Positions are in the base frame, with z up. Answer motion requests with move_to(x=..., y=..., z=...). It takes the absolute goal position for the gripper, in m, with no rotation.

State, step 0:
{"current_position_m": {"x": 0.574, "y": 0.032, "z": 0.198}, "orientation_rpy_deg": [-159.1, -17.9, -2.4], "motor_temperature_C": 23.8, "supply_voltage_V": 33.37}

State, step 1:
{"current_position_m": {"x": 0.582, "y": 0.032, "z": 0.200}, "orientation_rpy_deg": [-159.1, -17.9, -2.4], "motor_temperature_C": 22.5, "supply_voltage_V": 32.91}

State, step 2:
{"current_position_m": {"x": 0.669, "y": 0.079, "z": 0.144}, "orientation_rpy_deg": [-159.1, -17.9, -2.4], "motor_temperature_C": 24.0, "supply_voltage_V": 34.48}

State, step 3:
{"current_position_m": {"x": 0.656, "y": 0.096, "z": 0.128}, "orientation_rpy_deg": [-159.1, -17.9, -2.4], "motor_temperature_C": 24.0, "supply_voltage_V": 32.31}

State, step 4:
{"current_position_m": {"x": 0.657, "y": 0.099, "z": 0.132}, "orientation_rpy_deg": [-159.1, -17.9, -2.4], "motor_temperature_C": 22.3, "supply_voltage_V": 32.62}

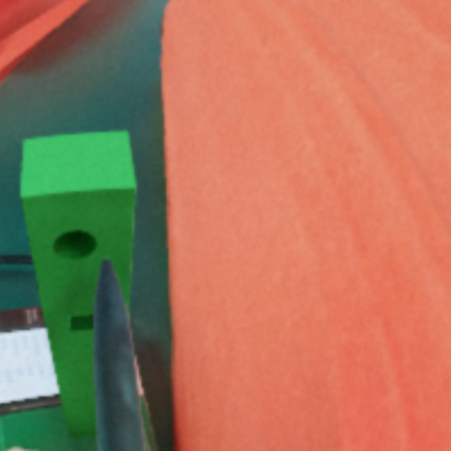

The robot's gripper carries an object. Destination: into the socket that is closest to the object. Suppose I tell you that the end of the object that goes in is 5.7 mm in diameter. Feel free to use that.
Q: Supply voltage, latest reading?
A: 32.62 V
